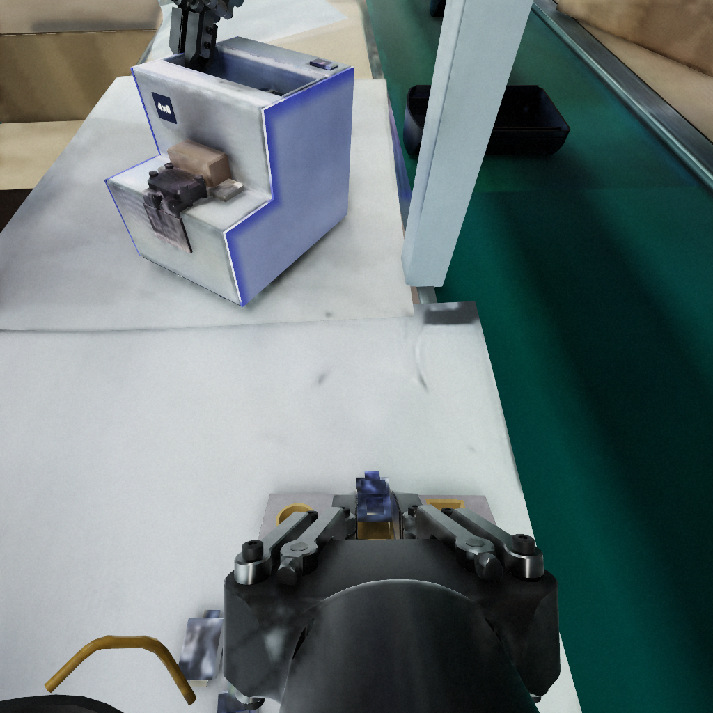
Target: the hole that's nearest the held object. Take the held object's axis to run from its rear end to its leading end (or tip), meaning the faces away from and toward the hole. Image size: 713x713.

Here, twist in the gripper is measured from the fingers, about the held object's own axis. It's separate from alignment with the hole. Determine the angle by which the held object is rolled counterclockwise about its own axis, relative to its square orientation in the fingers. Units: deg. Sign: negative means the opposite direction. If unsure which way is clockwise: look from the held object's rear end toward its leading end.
+1
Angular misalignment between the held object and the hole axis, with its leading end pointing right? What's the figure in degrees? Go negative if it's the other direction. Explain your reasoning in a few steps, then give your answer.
Leading end at [373, 504]
10 mm back along its center line: [373, 490]
If it were straight, that would be at [373, 491]
The difference has a component of 0.1 px left
At about 1.78 px/mm, that's 0.1 / 1.78 = 0.1 mm
Its rear end leans asin(0.1 / 10) = 1° that way, so its leading end points right
So: +1
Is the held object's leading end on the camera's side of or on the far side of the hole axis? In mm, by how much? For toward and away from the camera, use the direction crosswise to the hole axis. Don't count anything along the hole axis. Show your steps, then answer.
Leading end at [373, 504], hole at [372, 519]
Gap along the axis ≈ 14.4 mm
Pushed straight in, it lands at [372, 522]
Its miss has a component of 3.3 px towards the camera
Scale that way ≈ 1.38 px/mm
Offset = 3.3 / 1.38 = 2.4 mm
So: 2.4 mm to the camera's side
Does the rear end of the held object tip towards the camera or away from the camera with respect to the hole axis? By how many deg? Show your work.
If it were straight, the held object would be seen about 43° from end-on
It's seen about 48° from end-on
Its rear end leans 48 - 43 = 5° away from the camera, so its leading end points towards the camera
So: 5° away
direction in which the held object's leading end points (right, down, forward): [-0.01, 0.93, 0.36]
